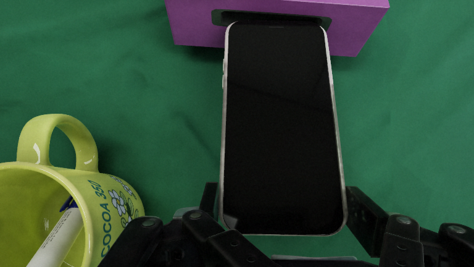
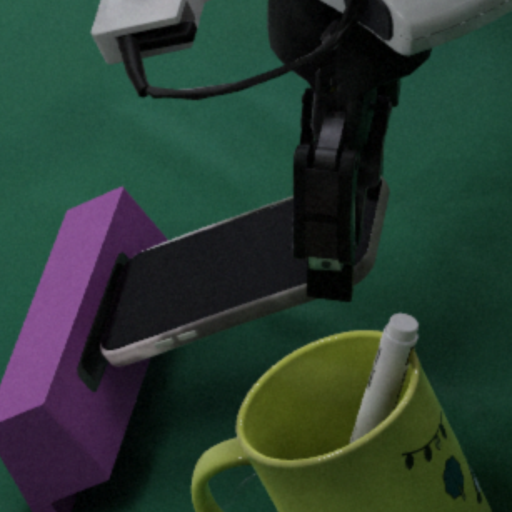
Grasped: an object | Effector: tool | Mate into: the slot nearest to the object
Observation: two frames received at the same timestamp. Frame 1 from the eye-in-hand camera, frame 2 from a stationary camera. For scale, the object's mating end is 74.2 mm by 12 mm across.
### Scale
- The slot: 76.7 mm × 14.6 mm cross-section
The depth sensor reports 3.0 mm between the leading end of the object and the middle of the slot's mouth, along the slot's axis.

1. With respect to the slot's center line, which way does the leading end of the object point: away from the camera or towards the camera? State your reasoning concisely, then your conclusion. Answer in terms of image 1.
Leading end at (275, 24)
50 mm back along its center line: (276, 82)
If it were straight, that would be at (276, 79)
The difference has a component of 3.7 px away from the camera
At about 0.86 px/mm, that's 3.7 / 0.86 = 4.3 mm
Its back end leans asin(4.3 / 50) = 5° that way, so its leading end points towards the camera
=> Towards
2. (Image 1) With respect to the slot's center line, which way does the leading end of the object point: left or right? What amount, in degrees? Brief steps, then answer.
Leading end at (275, 24)
50 mm back along its center line: (276, 82)
If it were straight, that would be at (276, 79)
The difference has a component of 0.7 px right
At about 1.47 px/mm, that's 0.7 / 1.47 = 0.5 mm
Its back end leans asin(0.5 / 50) = 1° that way, so its leading end points left
=> 1 deg left
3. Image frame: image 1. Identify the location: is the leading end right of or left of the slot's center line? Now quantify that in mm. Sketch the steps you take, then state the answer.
Leading end at (275, 24), slot at (270, 21)
Gap along the axis ≈ 3.0 mm
Pushed straight in, it lands at (274, 21)
Its miss has a component of 4.1 px right
Scale that way ≈ 1.33 px/mm
Offset = 4.1 / 1.33 = 3.1 mm
=> 3.1 mm right
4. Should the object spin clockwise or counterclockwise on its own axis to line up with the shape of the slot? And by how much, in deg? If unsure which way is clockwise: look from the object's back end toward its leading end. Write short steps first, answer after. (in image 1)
Across its leading end, its midline runs from (236, 23) to (313, 25)
Matched to the slot, that would run from (236, 22) to (313, 26)
So it's rolled about 2° counterclockwise
=> 2 deg clockwise
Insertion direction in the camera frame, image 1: [0.04, -0.91, 0.41]
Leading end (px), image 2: (114, 314)
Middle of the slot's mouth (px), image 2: (108, 321)
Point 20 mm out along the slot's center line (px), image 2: (140, 308)
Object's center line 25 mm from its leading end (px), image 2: (157, 299)
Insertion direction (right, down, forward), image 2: [-0.78, 0.34, 0.52]
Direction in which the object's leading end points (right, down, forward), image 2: [-0.83, 0.30, 0.47]
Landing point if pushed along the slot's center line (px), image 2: (109, 316)
